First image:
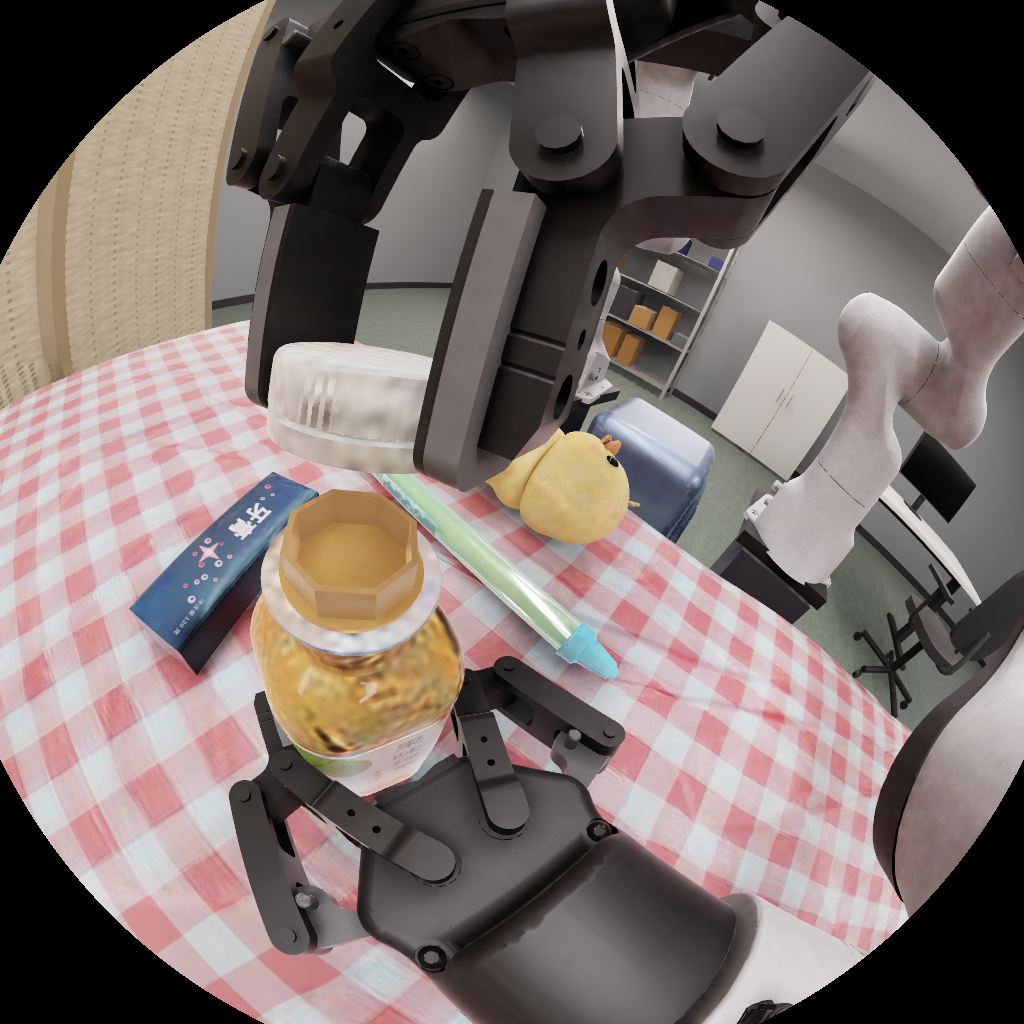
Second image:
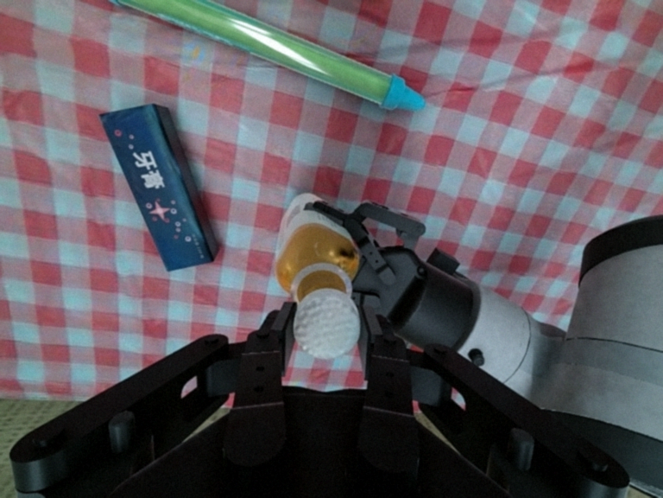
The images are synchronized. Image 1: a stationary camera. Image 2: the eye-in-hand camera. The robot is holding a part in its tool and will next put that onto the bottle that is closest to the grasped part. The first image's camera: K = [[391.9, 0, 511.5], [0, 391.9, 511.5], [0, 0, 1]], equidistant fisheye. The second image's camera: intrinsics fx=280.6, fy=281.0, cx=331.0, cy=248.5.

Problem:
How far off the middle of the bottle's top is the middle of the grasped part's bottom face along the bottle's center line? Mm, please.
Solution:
23.2 mm
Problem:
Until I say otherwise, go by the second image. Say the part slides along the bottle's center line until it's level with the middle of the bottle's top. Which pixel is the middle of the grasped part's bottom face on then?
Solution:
(323, 296)
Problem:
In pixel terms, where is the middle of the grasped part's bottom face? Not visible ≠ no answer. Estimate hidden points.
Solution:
(327, 318)
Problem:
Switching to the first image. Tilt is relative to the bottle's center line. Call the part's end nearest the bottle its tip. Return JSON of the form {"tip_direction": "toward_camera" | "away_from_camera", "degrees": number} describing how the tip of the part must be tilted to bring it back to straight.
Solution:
{"tip_direction": "away_from_camera", "degrees": 15}
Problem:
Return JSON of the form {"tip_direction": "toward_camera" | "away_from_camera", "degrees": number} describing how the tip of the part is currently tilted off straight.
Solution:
{"tip_direction": "toward_camera", "degrees": 15}
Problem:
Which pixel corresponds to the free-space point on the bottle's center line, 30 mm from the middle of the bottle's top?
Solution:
(357, 404)
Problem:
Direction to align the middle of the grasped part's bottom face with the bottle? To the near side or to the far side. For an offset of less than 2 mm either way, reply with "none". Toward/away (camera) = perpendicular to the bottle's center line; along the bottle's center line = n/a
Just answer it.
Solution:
Near side
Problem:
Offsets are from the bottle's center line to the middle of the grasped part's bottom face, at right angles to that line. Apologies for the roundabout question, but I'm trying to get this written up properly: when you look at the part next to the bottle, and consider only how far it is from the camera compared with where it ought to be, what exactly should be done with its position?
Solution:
Move it closer to the camera
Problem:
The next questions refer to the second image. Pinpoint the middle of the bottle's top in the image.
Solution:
(323, 300)
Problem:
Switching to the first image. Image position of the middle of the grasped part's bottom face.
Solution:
(368, 432)
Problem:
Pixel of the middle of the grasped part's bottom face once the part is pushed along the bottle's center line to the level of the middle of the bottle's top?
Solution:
(362, 526)
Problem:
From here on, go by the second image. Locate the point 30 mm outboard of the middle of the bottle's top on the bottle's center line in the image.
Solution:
(328, 331)
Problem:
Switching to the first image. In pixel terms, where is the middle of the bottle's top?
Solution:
(350, 535)
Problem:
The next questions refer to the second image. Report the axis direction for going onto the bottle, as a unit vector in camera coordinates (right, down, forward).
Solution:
[-0.12, -0.39, 0.91]
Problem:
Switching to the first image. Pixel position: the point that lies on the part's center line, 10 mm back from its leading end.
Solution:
(378, 376)
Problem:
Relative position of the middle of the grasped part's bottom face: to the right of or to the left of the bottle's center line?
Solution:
Right
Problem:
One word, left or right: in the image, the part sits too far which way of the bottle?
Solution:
right
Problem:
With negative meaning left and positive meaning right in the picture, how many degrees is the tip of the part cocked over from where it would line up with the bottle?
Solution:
-3°
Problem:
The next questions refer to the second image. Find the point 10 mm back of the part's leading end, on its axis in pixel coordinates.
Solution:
(326, 326)
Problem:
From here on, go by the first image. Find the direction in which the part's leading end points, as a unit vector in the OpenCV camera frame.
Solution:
[-0.26, 0.87, 0.41]
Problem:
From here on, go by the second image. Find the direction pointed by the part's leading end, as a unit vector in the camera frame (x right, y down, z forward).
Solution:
[0.00, -0.17, 0.99]
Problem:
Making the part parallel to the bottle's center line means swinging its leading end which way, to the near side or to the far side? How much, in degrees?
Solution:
Near side, 14°
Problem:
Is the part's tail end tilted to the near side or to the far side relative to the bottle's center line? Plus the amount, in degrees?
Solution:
Near side, 14°
